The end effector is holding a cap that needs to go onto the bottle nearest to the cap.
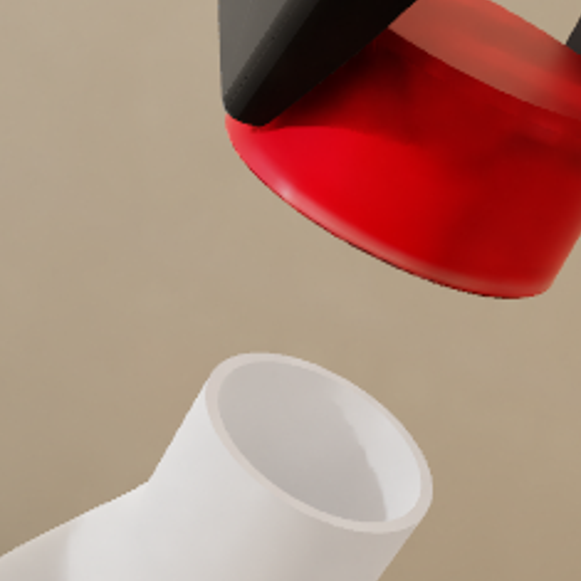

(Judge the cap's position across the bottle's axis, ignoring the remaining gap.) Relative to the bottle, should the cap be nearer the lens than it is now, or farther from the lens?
Farther

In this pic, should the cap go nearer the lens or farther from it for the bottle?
Farther

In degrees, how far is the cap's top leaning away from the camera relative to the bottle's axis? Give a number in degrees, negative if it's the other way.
+5.3

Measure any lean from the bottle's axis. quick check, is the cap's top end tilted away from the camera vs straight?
yes

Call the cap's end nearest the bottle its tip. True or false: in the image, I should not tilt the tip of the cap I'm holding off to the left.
False

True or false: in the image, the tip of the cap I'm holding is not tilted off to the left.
True

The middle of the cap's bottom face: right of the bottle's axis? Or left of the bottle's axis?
Left
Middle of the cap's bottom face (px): (390, 197)
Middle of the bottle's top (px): (321, 438)
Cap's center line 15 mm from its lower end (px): (474, 37)
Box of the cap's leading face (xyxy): [222, 102, 551, 301]
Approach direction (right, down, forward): [-0.43, 0.70, 0.57]
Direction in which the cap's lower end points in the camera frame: [-0.41, 0.77, 0.49]
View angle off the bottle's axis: 58.5 degrees
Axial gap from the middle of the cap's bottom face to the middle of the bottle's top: 26.5 mm
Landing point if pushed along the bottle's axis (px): (254, 422)
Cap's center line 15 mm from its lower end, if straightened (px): (481, 46)
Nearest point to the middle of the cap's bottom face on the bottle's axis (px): (461, 219)
